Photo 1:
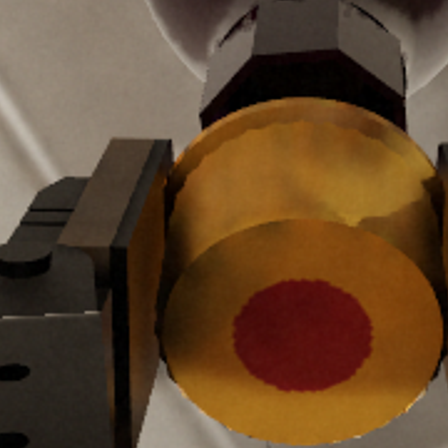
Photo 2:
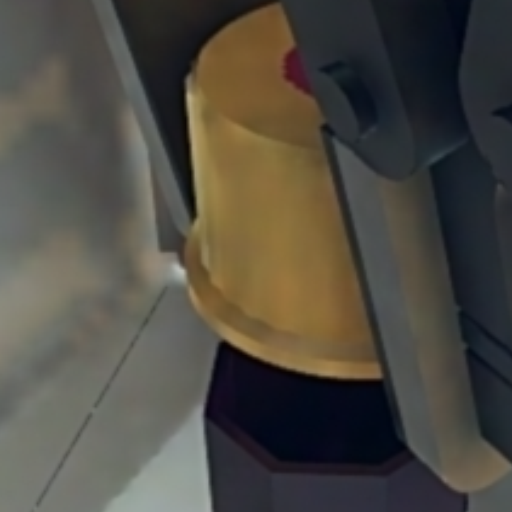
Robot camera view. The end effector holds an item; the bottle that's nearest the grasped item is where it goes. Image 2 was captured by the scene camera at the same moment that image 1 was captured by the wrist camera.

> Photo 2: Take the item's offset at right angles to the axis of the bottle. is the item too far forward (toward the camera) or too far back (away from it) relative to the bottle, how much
too far back, 2.1 mm
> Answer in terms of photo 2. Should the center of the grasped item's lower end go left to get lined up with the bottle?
Yes
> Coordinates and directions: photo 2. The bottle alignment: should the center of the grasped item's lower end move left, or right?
Left
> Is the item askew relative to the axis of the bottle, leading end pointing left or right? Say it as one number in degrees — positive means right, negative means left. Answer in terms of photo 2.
0
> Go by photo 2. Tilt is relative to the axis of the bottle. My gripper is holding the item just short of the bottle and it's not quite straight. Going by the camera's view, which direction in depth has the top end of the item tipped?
Away from the camera
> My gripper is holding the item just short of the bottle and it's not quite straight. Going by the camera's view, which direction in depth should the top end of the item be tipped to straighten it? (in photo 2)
Toward the camera
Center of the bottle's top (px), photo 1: (306, 143)
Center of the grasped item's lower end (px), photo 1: (303, 227)
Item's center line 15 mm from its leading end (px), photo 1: (302, 307)
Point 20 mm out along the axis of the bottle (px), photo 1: (301, 234)
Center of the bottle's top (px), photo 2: (338, 381)
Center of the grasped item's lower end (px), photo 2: (369, 260)
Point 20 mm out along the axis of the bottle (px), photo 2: (335, 208)
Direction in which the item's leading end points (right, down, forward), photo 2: [-0.01, 0.82, 0.57]
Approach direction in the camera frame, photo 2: [-0.02, 0.80, 0.60]
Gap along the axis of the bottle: 12.7 mm
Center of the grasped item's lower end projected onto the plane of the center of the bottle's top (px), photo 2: (370, 366)
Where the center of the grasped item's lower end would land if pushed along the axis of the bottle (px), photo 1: (306, 169)
